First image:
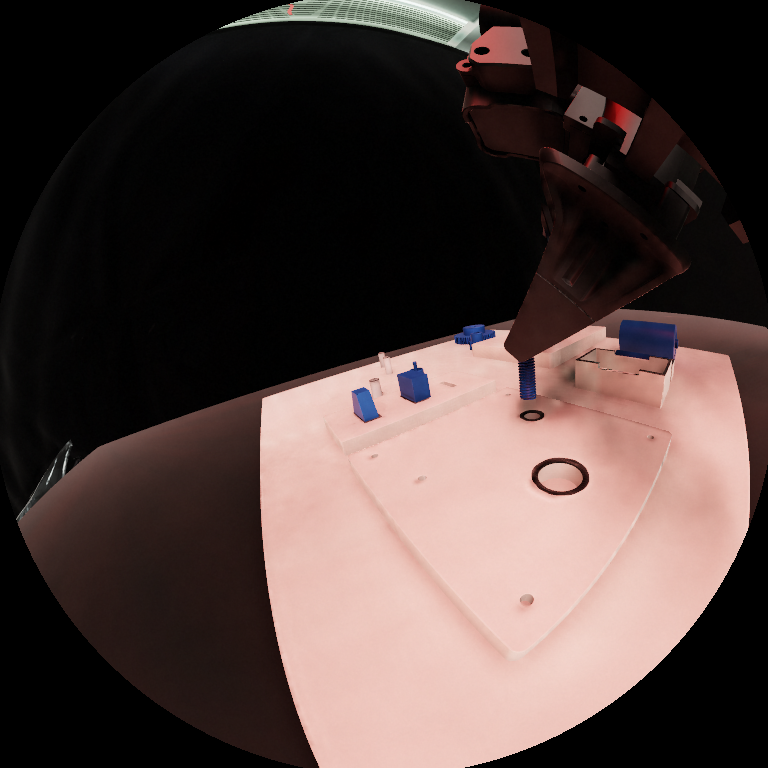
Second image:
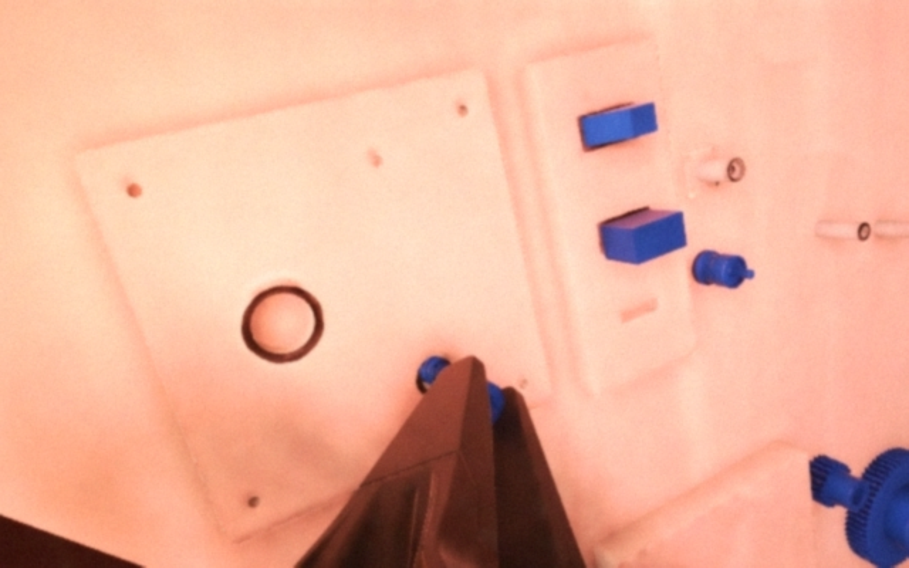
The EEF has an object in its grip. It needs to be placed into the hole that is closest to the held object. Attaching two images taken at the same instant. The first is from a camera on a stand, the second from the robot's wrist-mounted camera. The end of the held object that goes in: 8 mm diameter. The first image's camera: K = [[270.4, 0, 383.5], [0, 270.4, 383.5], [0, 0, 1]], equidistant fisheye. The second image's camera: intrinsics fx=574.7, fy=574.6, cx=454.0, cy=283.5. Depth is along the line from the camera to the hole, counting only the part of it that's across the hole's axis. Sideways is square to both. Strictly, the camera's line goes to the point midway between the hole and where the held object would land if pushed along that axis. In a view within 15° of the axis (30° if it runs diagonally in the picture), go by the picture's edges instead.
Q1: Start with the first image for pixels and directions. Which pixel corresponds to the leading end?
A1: (527, 397)

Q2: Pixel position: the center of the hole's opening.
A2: (532, 415)

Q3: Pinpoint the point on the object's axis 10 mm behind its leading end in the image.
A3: (527, 376)

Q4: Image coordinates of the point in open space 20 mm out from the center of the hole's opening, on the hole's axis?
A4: (531, 377)

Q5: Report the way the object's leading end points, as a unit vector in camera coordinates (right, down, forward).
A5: [0.16, 0.97, 0.19]

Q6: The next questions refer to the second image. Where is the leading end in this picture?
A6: (432, 369)

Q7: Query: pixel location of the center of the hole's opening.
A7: (435, 377)

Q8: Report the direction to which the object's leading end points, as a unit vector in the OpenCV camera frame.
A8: [-0.47, -0.21, 0.86]

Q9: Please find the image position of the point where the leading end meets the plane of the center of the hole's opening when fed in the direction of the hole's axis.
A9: (415, 355)

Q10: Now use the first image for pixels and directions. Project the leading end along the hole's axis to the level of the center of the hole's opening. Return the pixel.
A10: (528, 424)

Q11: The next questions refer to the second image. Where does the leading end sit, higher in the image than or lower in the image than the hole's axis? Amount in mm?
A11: 8 mm higher

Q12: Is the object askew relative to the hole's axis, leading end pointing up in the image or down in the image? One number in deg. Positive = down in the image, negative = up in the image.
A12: -3

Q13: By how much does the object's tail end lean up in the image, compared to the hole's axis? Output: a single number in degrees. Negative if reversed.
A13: -3

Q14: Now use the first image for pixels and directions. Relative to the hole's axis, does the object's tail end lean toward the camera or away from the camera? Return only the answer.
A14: Away

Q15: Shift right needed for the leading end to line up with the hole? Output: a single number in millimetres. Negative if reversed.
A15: 2

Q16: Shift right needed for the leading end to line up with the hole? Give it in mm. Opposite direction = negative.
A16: 2
